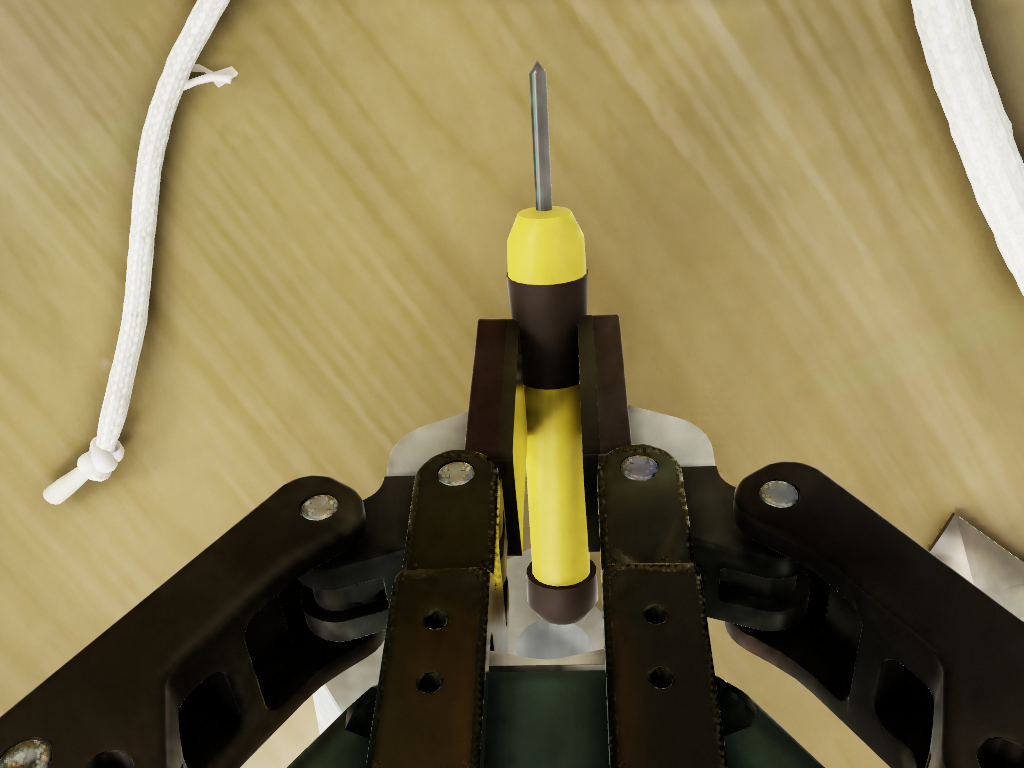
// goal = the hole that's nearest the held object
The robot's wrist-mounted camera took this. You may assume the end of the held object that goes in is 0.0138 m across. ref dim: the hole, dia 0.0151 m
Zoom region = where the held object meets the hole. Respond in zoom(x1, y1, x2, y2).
zoom(430, 370, 770, 710)
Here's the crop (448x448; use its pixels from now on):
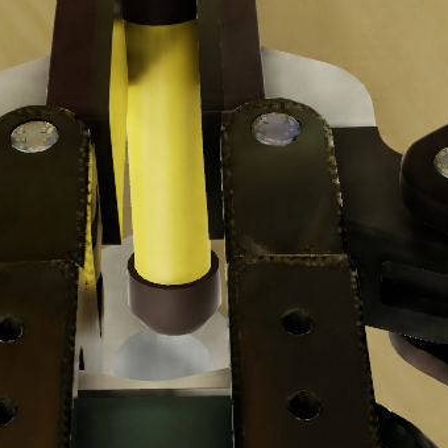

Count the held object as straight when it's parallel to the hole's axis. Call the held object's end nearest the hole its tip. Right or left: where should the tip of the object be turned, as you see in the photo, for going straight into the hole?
left

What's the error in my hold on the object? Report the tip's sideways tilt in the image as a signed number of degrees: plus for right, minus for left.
4°

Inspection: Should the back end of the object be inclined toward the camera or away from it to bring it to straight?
The back end should be inclined 16° toward the camera.

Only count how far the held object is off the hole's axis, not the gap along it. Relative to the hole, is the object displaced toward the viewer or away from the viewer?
Away from the viewer

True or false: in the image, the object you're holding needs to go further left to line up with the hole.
True

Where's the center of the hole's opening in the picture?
(163, 366)

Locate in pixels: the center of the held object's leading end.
(175, 316)

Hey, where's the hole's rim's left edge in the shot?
(113, 364)

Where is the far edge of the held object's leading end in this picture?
(177, 293)

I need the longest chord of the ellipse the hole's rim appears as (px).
99

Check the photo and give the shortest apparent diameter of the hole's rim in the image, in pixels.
80

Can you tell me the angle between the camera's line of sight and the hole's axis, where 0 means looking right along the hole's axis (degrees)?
38

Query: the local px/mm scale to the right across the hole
6.6

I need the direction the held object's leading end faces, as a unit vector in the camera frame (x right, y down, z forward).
[0.06, 0.92, 0.38]

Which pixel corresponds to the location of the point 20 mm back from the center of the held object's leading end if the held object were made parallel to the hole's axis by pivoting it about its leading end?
(179, 222)

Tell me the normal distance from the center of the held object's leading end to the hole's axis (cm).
0.3
